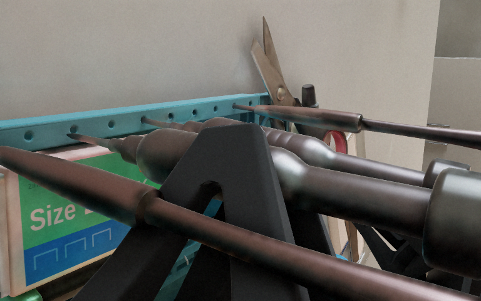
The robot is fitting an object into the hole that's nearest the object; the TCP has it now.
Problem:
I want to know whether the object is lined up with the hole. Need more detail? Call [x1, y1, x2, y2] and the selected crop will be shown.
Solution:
[20, 90, 140, 210]
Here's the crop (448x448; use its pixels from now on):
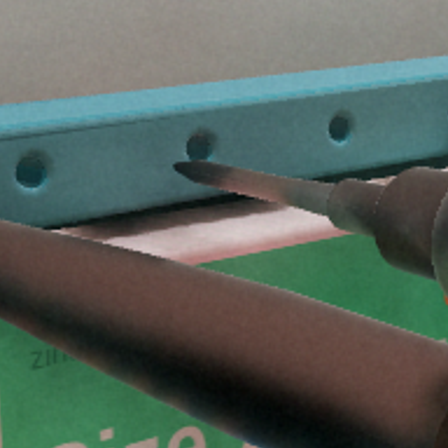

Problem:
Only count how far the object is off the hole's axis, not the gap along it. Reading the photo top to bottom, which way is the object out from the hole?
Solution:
Toward the bottom

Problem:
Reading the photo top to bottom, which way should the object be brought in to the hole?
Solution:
Toward the top

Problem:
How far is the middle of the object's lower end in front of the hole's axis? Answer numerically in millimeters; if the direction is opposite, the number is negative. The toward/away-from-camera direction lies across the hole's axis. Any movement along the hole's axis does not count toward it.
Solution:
3

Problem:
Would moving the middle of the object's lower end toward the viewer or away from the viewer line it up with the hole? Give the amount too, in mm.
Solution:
Away, 3 mm

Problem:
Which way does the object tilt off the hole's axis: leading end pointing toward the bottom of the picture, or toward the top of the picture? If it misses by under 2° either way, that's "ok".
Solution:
ok

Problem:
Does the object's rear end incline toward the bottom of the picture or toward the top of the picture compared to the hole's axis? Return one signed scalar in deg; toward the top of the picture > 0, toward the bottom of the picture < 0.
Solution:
-1

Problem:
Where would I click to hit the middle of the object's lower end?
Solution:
(176, 166)

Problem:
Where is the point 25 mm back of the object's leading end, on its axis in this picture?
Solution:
(385, 212)

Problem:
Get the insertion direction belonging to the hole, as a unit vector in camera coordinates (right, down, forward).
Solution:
[-0.84, -0.13, 0.53]

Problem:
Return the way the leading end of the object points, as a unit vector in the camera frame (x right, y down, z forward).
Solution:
[-0.83, -0.16, 0.53]

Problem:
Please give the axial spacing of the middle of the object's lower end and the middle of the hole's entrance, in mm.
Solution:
1 mm

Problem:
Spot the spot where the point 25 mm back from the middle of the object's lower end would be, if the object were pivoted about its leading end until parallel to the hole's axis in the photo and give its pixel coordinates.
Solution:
(387, 205)

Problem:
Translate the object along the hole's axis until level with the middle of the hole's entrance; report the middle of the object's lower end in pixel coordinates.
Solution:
(166, 164)
